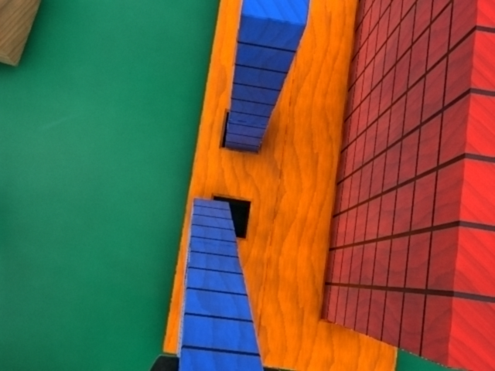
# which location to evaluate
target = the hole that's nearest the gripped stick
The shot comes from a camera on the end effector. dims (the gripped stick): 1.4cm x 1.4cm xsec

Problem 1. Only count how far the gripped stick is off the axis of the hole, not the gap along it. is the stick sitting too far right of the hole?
no
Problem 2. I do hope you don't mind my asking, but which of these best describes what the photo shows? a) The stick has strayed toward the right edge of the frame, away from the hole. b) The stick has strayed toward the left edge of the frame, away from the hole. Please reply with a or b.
b
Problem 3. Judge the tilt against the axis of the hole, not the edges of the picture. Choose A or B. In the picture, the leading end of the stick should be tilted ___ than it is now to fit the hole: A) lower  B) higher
A
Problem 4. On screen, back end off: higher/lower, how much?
Lower, 20°
